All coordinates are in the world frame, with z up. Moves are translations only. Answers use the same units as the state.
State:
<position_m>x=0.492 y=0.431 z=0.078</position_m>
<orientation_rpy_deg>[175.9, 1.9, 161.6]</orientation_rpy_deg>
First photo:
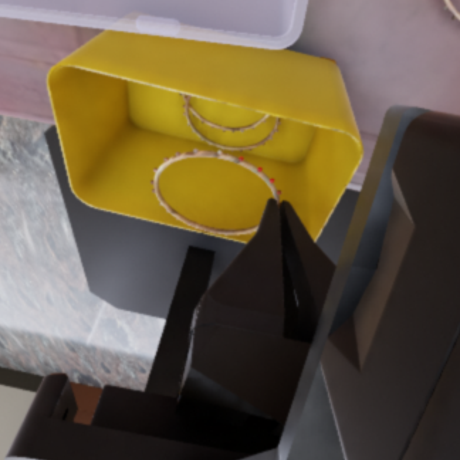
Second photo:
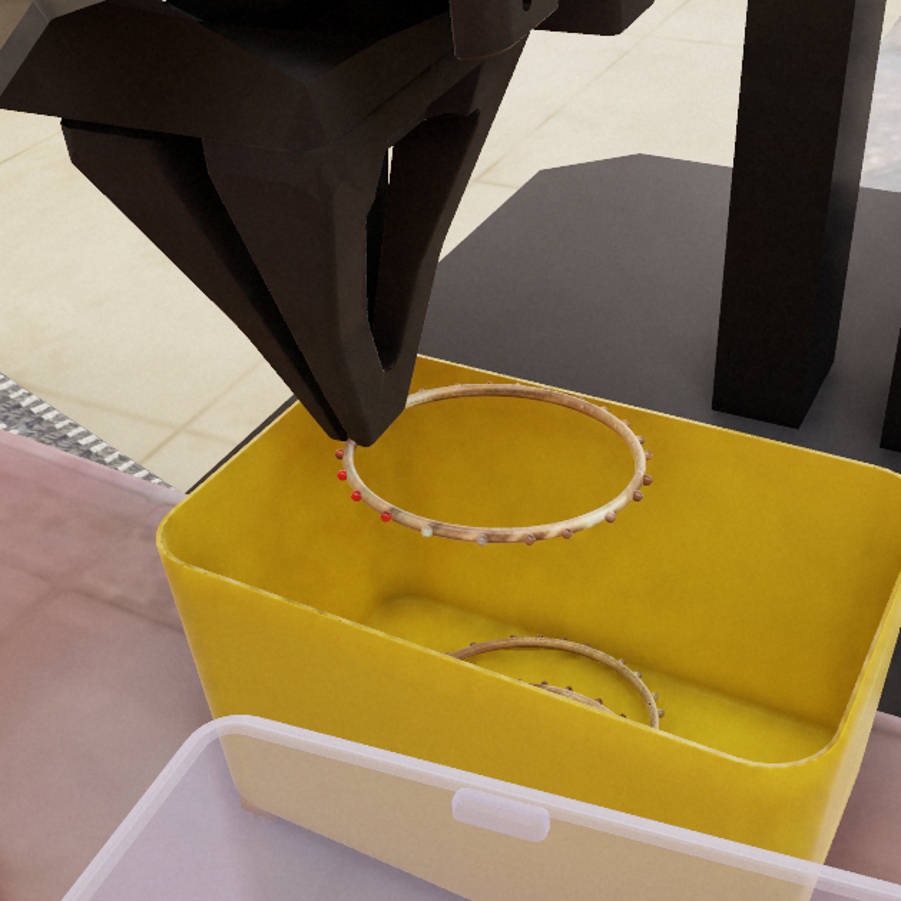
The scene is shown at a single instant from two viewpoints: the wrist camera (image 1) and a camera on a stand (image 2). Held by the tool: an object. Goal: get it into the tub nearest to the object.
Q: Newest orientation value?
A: [175.9, 1.9, 161.6]
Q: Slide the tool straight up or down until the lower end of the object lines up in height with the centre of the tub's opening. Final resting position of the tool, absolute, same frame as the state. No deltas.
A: x=0.492 y=0.431 z=0.069
